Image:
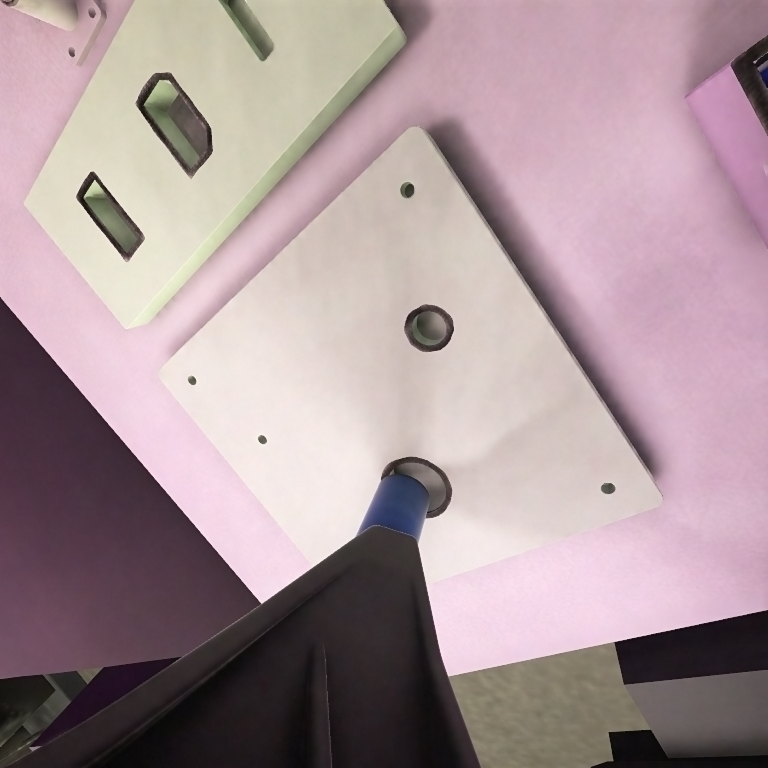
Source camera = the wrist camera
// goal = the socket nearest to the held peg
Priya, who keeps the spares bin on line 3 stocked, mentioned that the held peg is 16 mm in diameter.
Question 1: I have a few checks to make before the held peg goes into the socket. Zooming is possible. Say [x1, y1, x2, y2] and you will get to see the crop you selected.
[340, 410, 480, 550]
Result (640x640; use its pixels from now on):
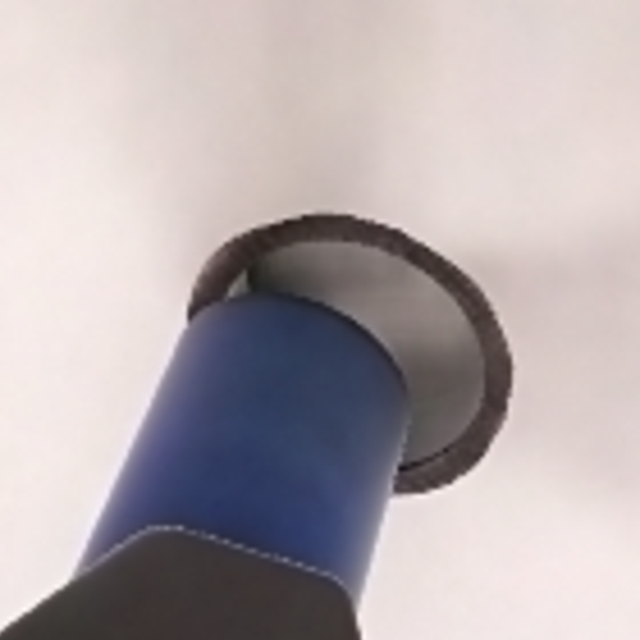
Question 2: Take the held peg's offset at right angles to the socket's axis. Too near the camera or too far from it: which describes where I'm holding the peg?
Too far from it.
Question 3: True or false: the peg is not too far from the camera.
False
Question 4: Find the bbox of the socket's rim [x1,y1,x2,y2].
[216, 240, 484, 474]
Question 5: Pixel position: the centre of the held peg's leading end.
(291, 386)
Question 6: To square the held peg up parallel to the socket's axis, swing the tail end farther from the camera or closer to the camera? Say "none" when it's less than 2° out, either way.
closer
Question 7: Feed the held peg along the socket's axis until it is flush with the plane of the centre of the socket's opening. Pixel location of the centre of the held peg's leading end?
(301, 362)
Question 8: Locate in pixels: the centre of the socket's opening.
(347, 360)
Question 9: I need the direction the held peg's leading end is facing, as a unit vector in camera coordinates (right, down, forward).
[0.28, -0.43, 0.86]
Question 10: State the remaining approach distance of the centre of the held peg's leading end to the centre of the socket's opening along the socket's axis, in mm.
3 mm
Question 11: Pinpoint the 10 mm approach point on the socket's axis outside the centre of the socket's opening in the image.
(312, 454)
